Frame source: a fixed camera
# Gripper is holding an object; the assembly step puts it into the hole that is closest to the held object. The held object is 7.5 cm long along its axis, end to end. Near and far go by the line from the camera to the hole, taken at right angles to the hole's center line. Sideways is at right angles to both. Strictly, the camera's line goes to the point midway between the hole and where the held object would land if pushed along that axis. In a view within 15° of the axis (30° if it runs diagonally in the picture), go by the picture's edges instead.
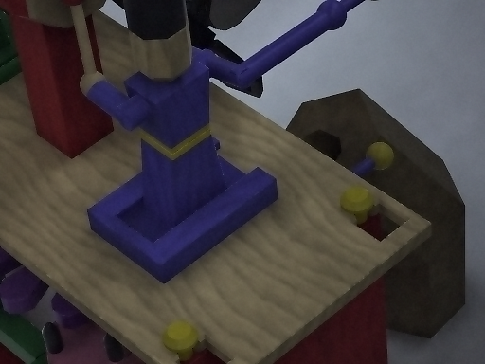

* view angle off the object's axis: 60.5°
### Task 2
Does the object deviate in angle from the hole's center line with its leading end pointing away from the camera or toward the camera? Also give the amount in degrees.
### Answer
toward, 9.2°
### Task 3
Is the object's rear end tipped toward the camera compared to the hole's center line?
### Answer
no
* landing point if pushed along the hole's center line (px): (313, 135)
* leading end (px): (261, 94)
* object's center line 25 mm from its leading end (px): (203, 47)
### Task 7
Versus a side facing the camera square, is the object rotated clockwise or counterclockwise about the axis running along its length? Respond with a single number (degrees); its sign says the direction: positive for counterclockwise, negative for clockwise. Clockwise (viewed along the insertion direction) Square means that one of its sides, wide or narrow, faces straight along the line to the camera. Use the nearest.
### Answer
26.7
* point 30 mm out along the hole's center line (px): (261, 100)
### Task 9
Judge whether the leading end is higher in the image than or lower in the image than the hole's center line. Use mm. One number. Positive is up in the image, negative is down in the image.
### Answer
1.5
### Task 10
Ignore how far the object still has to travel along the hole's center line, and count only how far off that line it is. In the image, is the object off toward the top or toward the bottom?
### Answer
Top
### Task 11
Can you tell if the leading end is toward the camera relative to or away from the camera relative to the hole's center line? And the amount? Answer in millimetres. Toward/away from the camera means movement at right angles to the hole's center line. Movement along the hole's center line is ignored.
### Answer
away, 6.1 mm
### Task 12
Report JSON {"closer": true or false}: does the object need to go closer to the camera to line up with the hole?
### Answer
{"closer": true}
